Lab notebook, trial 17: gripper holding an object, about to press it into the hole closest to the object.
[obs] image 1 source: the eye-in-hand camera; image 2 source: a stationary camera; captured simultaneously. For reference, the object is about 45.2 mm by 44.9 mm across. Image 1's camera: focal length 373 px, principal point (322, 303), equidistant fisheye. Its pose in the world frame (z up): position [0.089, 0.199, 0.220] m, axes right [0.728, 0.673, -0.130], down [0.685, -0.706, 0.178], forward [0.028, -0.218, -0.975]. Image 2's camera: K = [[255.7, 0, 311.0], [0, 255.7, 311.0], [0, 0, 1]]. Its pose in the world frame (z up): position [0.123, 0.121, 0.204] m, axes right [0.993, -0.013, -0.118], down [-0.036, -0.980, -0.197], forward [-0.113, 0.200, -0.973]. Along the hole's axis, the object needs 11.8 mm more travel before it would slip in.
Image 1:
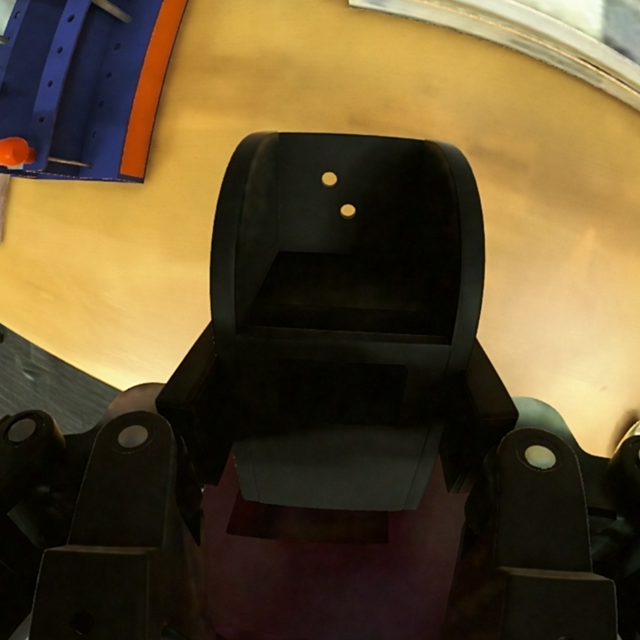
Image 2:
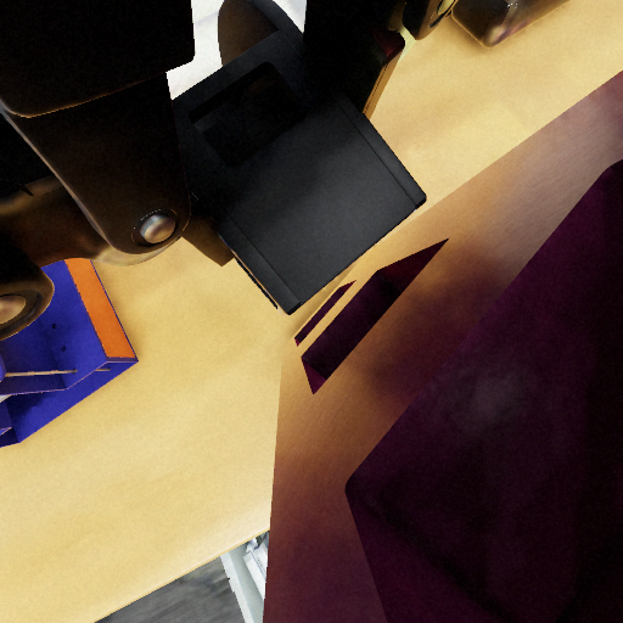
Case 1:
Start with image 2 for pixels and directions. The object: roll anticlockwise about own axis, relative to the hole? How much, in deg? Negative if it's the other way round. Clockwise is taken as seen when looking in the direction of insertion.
2

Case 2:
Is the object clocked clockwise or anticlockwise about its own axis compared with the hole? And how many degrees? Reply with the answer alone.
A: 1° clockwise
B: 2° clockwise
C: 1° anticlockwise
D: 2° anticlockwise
D

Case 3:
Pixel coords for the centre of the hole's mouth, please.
(354, 313)

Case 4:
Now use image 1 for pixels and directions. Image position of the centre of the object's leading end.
(334, 444)

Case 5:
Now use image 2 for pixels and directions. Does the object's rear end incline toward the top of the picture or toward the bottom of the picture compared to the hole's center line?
Up

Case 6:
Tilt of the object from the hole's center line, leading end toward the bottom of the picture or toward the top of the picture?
Down

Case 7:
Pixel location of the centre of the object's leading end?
(339, 272)

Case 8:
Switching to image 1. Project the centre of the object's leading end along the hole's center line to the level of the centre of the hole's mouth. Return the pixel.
(337, 468)

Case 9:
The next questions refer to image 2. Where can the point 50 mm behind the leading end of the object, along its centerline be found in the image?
(236, 145)

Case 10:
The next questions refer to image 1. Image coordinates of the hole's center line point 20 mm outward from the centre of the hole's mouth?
(305, 434)

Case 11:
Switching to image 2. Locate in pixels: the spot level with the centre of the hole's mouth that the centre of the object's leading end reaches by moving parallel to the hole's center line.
(366, 297)

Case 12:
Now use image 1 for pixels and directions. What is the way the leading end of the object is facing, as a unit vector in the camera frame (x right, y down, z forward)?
[-0.03, 0.89, 0.46]

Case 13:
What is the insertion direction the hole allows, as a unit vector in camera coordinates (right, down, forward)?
[0.11, 0.89, 0.45]

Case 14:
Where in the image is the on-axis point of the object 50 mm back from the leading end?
(344, 289)

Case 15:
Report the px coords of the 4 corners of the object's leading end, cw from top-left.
(271, 390), (401, 397), (418, 511), (242, 501)

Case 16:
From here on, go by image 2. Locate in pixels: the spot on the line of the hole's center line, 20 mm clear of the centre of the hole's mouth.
(306, 269)

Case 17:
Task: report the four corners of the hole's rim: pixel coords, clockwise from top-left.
(376, 270), (450, 236), (313, 395), (300, 356)

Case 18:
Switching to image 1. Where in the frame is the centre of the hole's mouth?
(314, 476)

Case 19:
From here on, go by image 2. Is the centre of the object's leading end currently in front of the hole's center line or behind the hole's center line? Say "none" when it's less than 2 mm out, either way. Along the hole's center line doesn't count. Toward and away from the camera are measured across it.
Behind

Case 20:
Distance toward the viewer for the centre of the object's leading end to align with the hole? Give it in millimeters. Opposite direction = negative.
5

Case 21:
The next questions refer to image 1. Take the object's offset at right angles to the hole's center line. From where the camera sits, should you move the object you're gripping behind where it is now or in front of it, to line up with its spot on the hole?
In front

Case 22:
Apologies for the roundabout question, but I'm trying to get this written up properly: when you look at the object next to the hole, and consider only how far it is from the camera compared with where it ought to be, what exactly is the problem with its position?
It's too far from the camera
